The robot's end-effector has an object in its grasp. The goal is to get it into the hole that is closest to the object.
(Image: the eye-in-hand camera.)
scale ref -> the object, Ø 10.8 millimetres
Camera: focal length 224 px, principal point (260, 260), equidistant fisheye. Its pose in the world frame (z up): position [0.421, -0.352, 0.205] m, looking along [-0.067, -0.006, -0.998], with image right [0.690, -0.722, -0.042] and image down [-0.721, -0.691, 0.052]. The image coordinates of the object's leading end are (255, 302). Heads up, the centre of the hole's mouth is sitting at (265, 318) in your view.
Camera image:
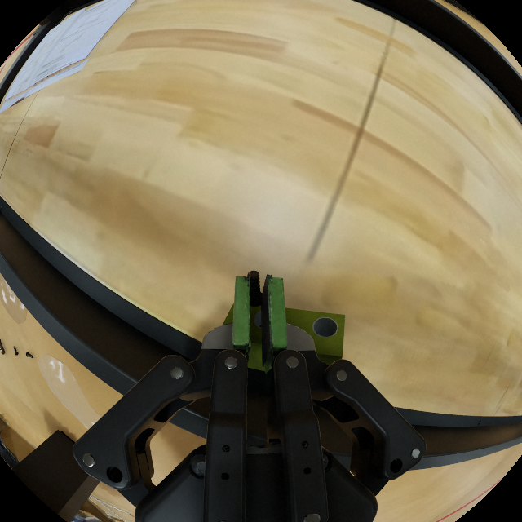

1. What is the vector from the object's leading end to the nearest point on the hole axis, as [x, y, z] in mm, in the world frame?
[2.6, -3.8, 1.8]
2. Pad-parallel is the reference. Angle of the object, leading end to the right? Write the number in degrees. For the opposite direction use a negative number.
+9
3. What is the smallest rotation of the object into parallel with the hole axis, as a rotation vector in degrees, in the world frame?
[-1, -2, 4]
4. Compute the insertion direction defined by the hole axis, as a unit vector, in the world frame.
[-0.55, -0.64, -0.54]
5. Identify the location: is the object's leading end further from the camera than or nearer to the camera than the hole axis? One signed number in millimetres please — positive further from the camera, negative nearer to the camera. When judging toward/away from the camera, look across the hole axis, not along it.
+3
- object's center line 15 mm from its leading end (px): (253, 280)
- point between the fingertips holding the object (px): (256, 289)
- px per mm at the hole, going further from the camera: 1.4
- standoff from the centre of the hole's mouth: 12 mm
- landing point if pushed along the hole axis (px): (257, 316)
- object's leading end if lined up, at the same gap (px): (263, 304)
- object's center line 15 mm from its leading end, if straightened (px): (251, 281)
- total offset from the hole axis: 5 mm
